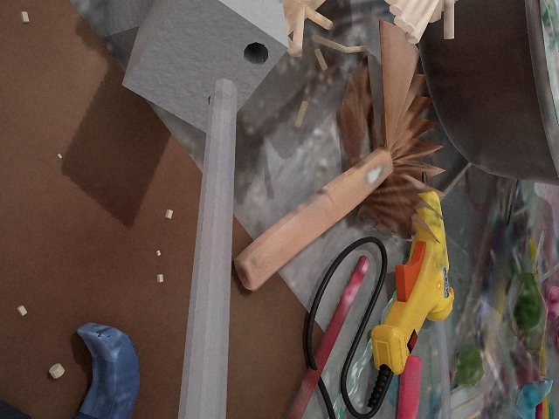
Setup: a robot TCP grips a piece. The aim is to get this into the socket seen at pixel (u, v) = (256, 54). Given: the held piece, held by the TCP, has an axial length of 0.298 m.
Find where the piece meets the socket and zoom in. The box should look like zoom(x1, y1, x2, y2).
zoom(120, 0, 330, 210)
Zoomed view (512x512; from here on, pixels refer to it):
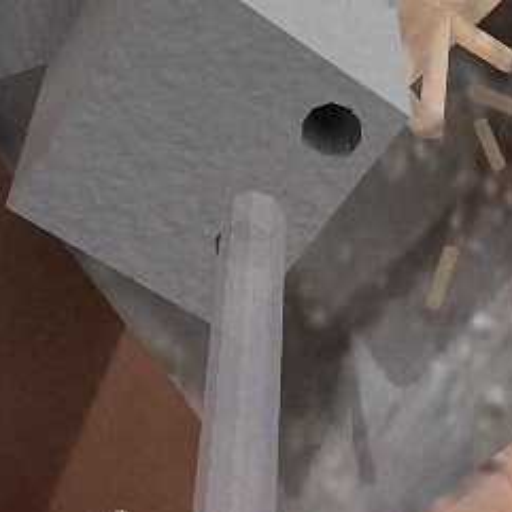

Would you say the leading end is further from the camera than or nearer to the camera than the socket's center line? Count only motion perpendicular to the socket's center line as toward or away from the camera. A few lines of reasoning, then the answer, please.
Leading end at (254, 218), socket at (331, 131)
Gap along the axis ≈ 30.4 mm
Pushed straight in, it lands at (258, 99)
Its miss has a component of 31.8 px nearer to the camera
Scale that way ≈ 7.31 px/mm
Offset = 31.8 / 7.31 = 4.4 mm
=> Nearer

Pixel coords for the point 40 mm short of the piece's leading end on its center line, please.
(239, 439)

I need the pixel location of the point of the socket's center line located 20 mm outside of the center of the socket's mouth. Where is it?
(335, 208)

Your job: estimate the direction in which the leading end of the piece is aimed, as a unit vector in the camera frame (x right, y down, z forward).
[-0.04, -0.65, 0.76]
